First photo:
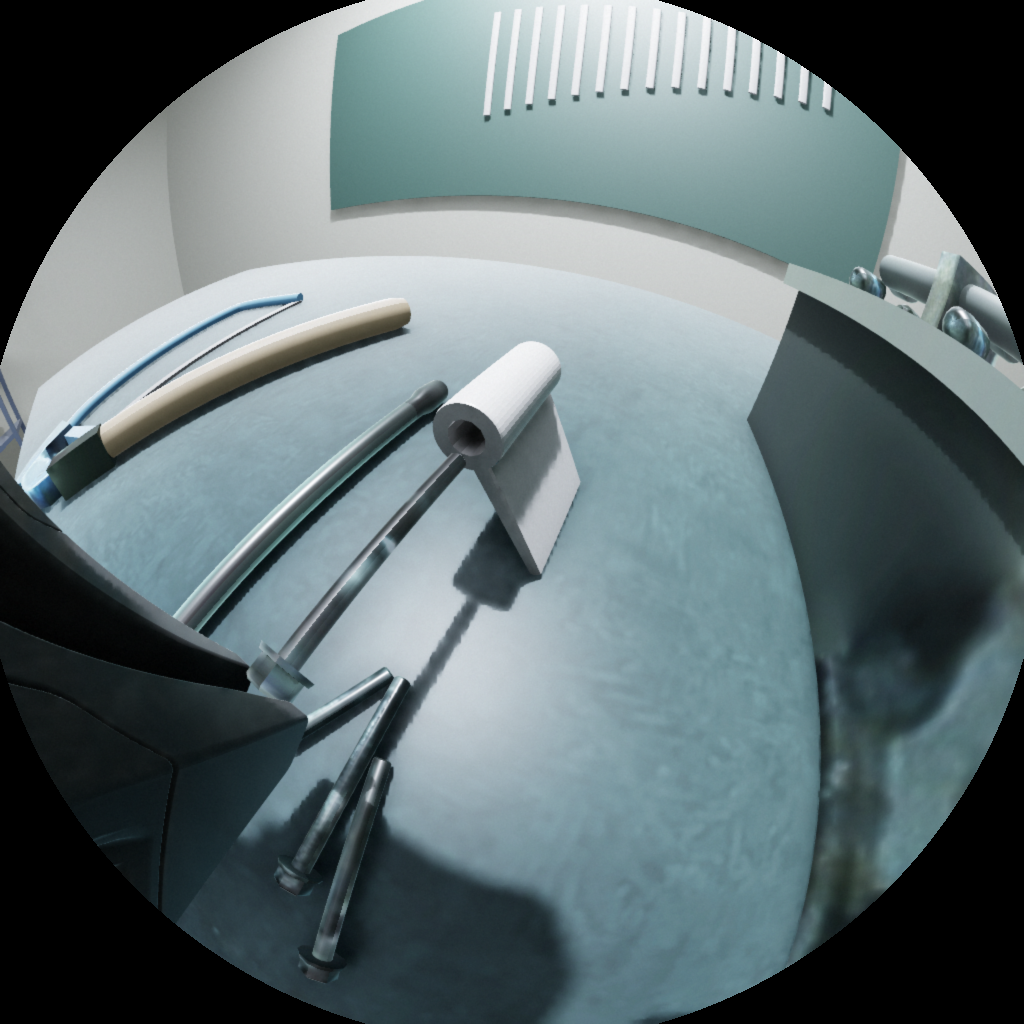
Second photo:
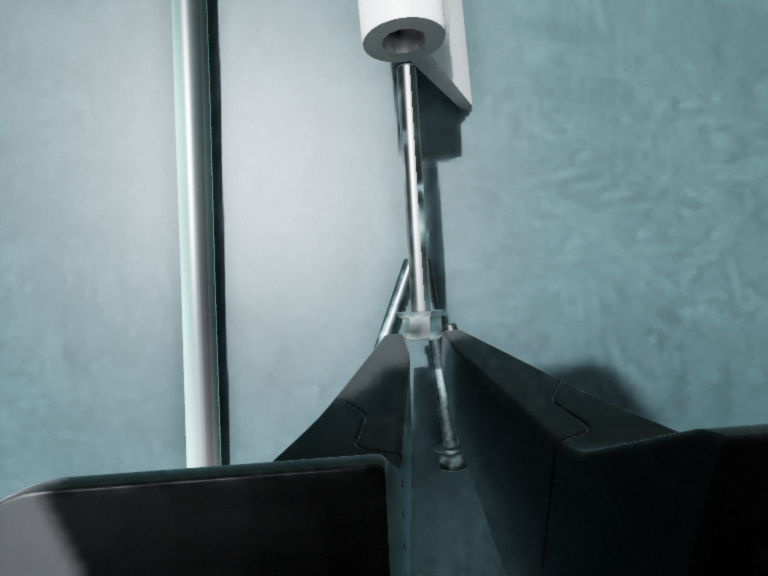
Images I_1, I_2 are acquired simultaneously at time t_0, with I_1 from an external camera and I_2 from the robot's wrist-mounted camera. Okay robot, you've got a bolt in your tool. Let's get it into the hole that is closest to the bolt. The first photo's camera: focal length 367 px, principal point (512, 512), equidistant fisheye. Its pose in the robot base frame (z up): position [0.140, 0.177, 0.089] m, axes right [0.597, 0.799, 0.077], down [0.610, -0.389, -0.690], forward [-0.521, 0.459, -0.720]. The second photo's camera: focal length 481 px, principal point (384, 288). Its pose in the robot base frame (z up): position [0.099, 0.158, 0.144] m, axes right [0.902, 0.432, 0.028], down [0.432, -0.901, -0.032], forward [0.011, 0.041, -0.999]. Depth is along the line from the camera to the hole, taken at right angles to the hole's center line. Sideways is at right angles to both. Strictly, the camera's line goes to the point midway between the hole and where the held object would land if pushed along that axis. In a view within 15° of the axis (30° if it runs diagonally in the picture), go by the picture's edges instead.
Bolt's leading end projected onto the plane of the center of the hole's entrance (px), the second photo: (404, 49)
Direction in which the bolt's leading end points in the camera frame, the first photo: [0.41, -0.64, 0.65]
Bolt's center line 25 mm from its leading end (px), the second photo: (412, 178)
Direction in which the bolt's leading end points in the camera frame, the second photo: [-0.06, -1.00, 0.03]
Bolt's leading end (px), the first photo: (458, 459)
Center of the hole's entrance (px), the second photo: (404, 41)
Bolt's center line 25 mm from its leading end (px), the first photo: (391, 535)
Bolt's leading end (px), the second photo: (406, 67)
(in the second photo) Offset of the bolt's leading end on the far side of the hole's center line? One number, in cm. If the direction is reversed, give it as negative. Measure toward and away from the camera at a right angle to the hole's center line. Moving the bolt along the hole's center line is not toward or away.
0.3
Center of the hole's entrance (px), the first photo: (466, 438)
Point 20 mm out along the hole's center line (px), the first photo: (417, 492)
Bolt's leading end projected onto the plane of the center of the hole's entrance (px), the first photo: (467, 450)
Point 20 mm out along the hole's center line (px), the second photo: (412, 132)
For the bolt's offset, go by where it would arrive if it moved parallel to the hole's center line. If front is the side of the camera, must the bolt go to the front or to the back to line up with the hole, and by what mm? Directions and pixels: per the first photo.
To the front, 3 mm.
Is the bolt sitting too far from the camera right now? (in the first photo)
Yes
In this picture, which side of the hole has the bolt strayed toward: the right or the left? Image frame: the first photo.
It has strayed toward the right.
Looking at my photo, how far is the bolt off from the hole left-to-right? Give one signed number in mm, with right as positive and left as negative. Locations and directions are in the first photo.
+2 mm
